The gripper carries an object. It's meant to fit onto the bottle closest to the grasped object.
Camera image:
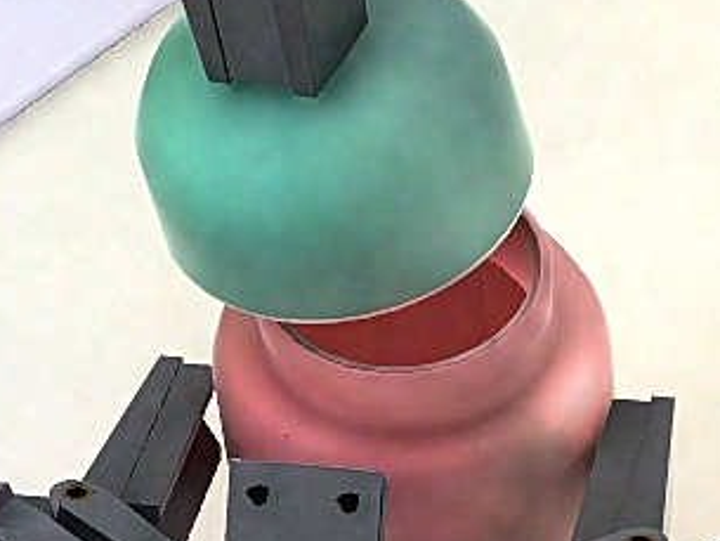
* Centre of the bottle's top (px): (400, 265)
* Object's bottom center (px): (348, 191)
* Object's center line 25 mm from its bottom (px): (318, 98)
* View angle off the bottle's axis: 41 degrees
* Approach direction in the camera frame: [0.08, 0.63, 0.77]
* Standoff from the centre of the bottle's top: 6 mm
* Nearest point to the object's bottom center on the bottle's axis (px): (398, 243)
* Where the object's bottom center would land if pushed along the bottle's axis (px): (351, 212)

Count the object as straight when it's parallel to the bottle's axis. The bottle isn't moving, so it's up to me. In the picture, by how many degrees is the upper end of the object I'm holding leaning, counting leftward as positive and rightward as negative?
8°

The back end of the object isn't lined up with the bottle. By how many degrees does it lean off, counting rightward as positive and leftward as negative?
-8°

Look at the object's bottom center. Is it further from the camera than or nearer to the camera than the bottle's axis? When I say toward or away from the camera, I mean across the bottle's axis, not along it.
Further

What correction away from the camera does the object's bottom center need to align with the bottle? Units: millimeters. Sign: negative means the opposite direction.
-15

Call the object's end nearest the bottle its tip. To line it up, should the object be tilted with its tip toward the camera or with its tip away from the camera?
Tilt it 5° with its tip away from the camera.

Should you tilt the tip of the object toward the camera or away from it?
away

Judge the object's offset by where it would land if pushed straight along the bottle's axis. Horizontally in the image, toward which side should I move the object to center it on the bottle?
The right.

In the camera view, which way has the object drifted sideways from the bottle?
To the left
